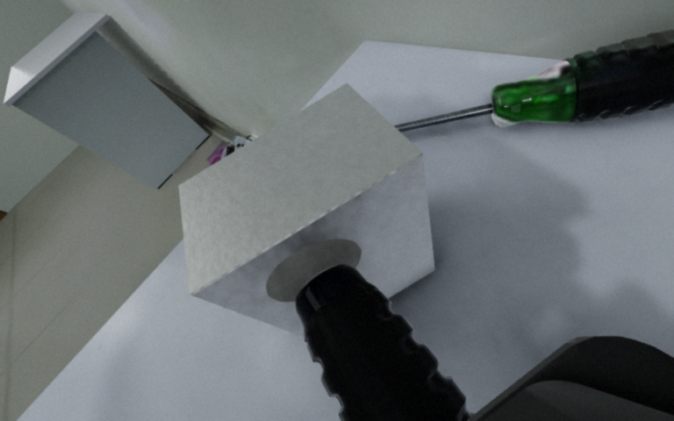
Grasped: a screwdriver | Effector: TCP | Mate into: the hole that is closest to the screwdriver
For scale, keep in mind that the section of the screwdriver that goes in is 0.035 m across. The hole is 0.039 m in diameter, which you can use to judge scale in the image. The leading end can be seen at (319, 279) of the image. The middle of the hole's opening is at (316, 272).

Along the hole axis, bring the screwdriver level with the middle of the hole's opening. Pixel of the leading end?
(318, 276)

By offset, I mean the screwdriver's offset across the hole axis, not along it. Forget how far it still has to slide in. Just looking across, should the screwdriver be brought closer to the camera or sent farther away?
closer

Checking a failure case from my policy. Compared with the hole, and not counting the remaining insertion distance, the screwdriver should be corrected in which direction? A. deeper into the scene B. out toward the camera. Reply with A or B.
B

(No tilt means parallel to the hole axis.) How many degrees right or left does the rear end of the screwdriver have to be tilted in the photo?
8° left.

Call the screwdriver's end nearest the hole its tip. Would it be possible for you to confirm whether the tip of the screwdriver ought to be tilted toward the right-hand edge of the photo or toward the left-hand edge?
It ought to be tilted toward the right-hand edge.

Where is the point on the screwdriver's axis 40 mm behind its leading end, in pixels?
(384, 378)

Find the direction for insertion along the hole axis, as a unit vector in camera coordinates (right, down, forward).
[-0.41, -0.68, 0.61]

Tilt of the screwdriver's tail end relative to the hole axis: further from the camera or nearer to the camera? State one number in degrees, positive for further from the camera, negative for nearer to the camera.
7

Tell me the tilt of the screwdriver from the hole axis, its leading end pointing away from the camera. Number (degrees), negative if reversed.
-7

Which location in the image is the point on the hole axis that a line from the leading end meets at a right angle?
(317, 275)

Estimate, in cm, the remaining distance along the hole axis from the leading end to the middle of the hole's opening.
0.13 cm

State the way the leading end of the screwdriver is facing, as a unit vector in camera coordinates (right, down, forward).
[-0.55, -0.68, 0.48]

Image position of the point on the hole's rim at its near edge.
(304, 247)

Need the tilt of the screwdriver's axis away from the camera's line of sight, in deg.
70°
